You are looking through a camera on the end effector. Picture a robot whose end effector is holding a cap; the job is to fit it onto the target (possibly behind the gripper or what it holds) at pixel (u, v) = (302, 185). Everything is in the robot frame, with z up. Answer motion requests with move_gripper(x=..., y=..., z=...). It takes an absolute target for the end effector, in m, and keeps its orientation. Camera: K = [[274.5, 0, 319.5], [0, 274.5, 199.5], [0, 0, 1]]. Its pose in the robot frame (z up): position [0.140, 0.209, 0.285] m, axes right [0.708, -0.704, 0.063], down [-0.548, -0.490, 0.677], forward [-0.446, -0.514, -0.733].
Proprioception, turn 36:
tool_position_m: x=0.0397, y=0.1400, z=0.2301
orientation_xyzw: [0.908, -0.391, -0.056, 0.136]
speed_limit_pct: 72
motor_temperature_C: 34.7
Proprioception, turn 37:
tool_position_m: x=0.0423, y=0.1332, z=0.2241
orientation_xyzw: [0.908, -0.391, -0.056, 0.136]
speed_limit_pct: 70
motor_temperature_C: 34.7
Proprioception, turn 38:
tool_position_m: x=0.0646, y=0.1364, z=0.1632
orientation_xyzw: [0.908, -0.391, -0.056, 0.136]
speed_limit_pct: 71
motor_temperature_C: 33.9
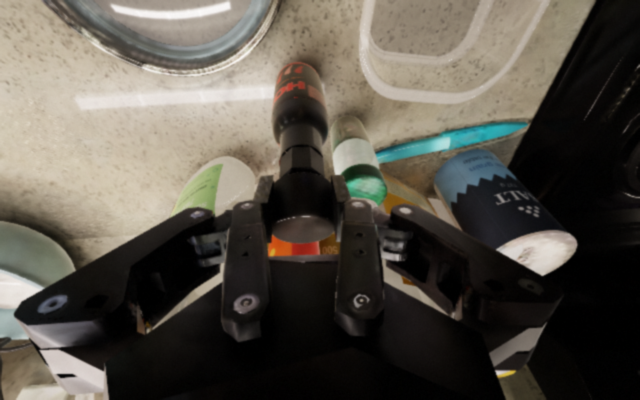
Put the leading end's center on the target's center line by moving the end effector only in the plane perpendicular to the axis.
move_gripper(x=0.0609, y=0.1324, z=0.1632)

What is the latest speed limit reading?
71%
